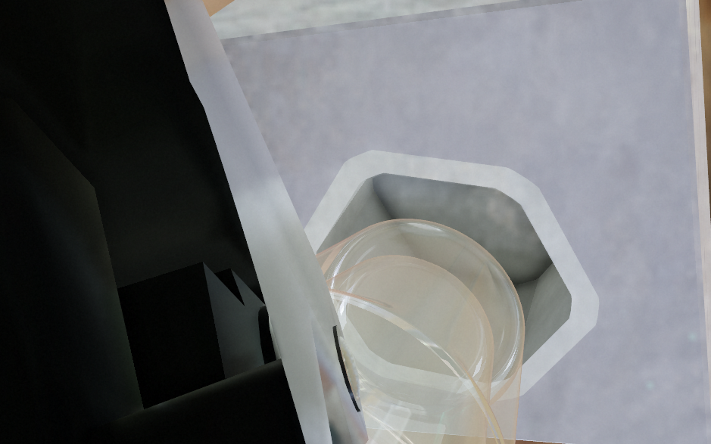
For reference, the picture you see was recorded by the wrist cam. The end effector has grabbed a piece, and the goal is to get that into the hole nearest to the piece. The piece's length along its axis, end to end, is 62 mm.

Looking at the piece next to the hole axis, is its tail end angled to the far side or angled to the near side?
Near side
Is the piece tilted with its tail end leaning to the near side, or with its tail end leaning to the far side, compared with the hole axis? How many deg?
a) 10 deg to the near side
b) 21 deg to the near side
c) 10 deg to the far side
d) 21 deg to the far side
a
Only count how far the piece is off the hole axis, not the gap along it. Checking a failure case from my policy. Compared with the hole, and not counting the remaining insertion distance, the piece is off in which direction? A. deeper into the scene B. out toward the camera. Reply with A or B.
A
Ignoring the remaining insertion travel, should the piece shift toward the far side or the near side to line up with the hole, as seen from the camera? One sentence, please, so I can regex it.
It should shift toward the near side.
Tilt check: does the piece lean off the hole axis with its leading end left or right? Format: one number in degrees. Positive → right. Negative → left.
5
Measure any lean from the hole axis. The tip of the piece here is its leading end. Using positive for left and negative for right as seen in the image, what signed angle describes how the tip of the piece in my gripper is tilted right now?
-5°
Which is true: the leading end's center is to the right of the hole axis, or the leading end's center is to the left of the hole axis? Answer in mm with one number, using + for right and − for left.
-0.4
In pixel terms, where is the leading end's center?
(422, 312)
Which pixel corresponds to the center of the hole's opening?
(438, 284)
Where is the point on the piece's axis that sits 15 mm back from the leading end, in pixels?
(394, 355)
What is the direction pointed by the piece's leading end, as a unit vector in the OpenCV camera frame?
[0.35, -0.34, 0.88]
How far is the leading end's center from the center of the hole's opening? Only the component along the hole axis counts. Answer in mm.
5.1 mm
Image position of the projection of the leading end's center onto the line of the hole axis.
(430, 301)
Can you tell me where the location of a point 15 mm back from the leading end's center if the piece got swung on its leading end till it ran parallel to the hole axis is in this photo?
(396, 370)
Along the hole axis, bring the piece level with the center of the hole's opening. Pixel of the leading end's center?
(430, 294)
